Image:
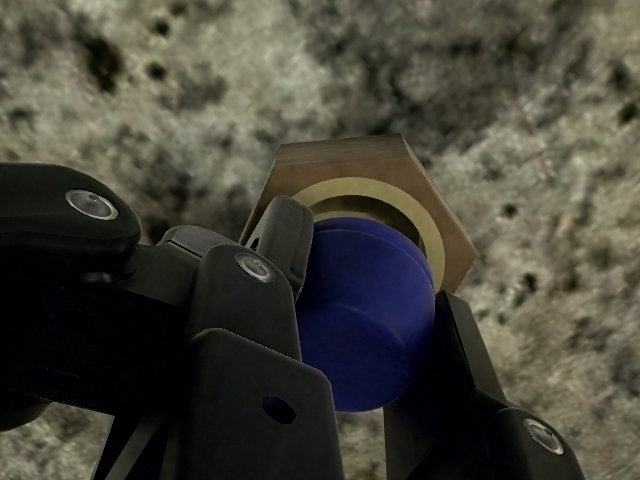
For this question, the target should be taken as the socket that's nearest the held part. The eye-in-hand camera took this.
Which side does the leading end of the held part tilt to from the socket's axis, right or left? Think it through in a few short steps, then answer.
Leading end at [356, 277]
20 mm back along its center line: [335, 352]
If it were straight, that would be at [360, 331]
The difference has a component of 26.0 px left
At about 6.01 px/mm, that's 26.0 / 6.01 = 4.3 mm
Its tail end leans asin(4.3 / 20) = 12° that way, so its leading end points right
Final answer: right
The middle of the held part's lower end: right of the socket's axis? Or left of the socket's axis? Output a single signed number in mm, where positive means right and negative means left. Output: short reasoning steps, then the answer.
Leading end at [356, 277], socket at [350, 267]
Gap along the axis ≈ 12.7 mm
Pushed straight in, it lands at [354, 250]
Its miss has a component of 4.9 px right
Scale that way ≈ 4.68 px/mm
Offset = 4.9 / 4.68 = 1.0 mm
Final answer: 1.0
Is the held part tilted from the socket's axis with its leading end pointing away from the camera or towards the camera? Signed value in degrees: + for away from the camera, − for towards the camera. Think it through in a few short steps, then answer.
Leading end at [356, 277]
20 mm back along its center line: [335, 352]
If it were straight, that would be at [360, 331]
The difference has a component of 22.3 px away from the camera
At about 5.14 px/mm, that's 22.3 / 5.14 = 4.3 mm
Its tail end leans asin(4.3 / 20) = 12° that way, so its leading end points towards the camera
Final answer: -12
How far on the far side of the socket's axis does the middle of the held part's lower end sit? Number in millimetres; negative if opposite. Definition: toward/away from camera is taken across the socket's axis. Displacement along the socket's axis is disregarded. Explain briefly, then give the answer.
Leading end at [356, 277], socket at [350, 267]
Gap along the axis ≈ 12.7 mm
Pushed straight in, it lands at [354, 250]
Its miss has a component of 16.5 px towards the camera
Scale that way ≈ 4.24 px/mm
Offset = 16.5 / 4.24 = 3.9 mm
Final answer: -3.9
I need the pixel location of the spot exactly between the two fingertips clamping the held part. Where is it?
[346, 291]
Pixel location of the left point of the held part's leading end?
[282, 271]
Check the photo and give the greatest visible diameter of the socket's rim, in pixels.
153
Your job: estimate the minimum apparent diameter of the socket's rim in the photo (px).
137
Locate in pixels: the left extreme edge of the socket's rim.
[274, 271]
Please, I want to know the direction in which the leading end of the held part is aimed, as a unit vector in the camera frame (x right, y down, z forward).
[0.22, -0.59, 0.78]
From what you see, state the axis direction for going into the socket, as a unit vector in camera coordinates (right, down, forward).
[0.02, -0.39, 0.92]
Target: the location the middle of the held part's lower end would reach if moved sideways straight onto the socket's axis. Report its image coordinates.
[352, 295]
